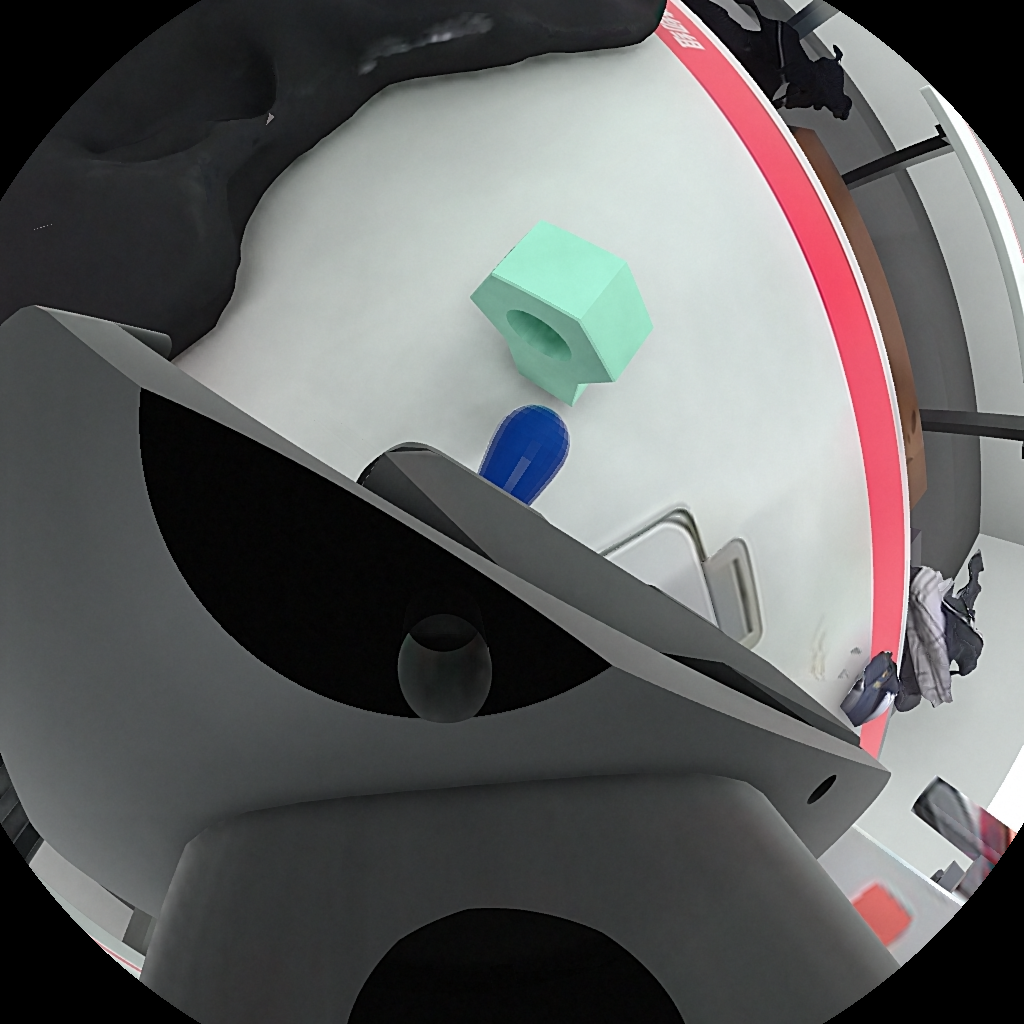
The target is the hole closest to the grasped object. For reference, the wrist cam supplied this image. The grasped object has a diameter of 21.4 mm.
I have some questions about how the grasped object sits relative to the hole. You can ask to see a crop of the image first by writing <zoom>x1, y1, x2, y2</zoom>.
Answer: <zoom>410, 260, 730, 580</zoom>
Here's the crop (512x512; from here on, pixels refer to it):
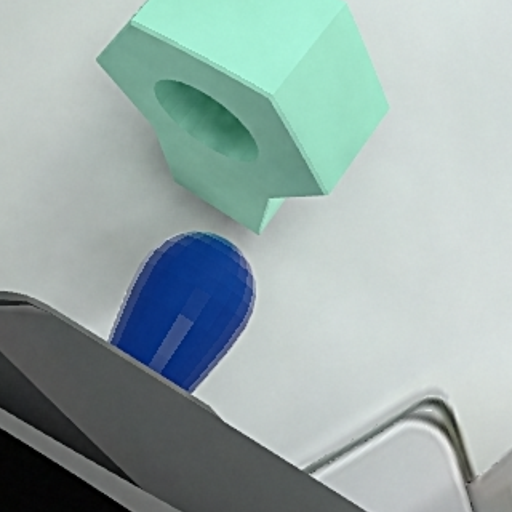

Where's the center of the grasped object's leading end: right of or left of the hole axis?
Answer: right

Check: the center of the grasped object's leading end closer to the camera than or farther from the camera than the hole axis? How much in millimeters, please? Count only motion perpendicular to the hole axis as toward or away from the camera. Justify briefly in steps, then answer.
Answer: Leading end at [226, 241], hole at [205, 121]
Gap along the axis ≈ 15.5 mm
Pushed straight in, it lands at [274, 174]
Its miss has a component of 1.8 px farther from the camera
Scale that way ≈ 1.88 px/mm
Offset = 1.8 / 1.88 = 1.0 mm
Answer: farther, 1.0 mm

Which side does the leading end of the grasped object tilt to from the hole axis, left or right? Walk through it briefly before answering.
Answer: Leading end at [226, 241]
20 mm back along its center line: [167, 337]
If it were straight, that would be at [159, 332]
The difference has a component of 9.2 px right
At about 5.77 px/mm, that's 9.2 / 5.77 = 1.6 mm
Its back end leans asin(1.6 / 20) = 5° that way, so its leading end points left
Answer: left

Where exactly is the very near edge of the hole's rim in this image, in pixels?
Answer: [216, 100]

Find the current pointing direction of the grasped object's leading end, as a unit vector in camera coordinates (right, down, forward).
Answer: [0.51, -0.86, -0.03]

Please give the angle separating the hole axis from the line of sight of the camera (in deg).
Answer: 70°
